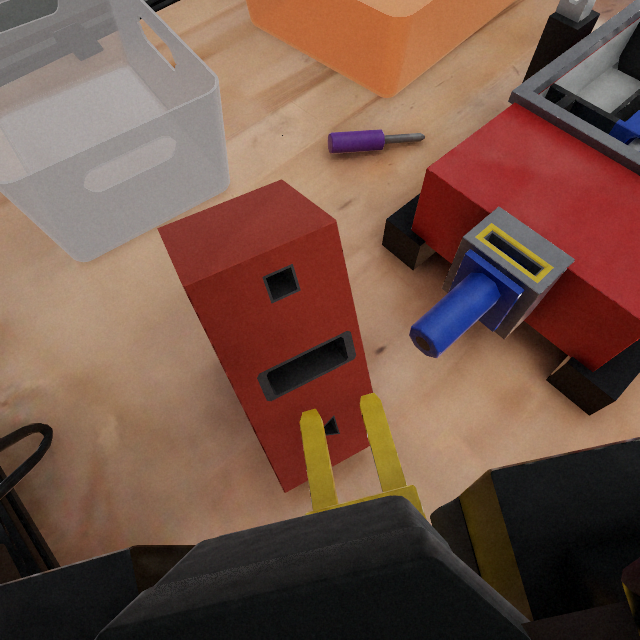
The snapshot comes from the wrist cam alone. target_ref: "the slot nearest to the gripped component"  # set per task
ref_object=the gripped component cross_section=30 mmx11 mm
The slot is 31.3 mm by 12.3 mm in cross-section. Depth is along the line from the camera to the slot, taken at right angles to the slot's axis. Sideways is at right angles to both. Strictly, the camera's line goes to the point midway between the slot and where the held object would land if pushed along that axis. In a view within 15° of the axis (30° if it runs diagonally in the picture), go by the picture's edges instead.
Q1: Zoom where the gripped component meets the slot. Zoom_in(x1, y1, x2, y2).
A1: zoom_in(170, 280, 440, 550)
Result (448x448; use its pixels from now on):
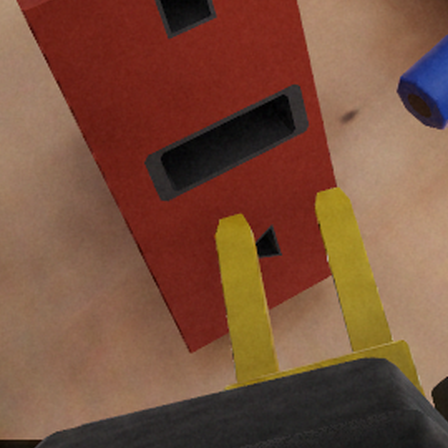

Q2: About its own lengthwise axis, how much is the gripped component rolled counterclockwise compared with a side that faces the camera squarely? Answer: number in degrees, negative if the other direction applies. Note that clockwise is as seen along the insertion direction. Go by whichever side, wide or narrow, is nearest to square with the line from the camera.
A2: 4

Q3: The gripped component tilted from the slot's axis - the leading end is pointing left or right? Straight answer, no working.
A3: Right

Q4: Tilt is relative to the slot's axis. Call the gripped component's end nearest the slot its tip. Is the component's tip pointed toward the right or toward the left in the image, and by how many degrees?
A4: Toward the right, 19°

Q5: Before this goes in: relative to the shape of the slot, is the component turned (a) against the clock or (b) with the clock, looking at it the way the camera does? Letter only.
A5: a

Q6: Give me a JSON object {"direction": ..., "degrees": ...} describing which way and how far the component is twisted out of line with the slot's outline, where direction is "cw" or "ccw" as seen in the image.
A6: {"direction": "ccw", "degrees": 3}

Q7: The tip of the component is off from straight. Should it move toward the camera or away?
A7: away

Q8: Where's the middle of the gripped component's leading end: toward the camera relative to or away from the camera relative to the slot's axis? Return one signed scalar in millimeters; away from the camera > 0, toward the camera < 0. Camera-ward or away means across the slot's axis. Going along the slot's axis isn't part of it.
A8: -6

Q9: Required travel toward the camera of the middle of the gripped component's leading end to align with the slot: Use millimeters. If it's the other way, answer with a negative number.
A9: -6
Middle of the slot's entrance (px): (230, 143)
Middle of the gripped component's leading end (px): (279, 204)
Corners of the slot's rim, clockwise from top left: (158, 155), (286, 92), (296, 131), (174, 193)
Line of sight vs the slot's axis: 44°
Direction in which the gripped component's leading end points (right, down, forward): [-0.16, -0.70, 0.70]
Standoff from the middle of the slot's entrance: 27 mm
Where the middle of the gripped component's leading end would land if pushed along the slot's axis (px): (223, 124)
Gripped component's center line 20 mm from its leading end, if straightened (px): (332, 278)
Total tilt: 19°
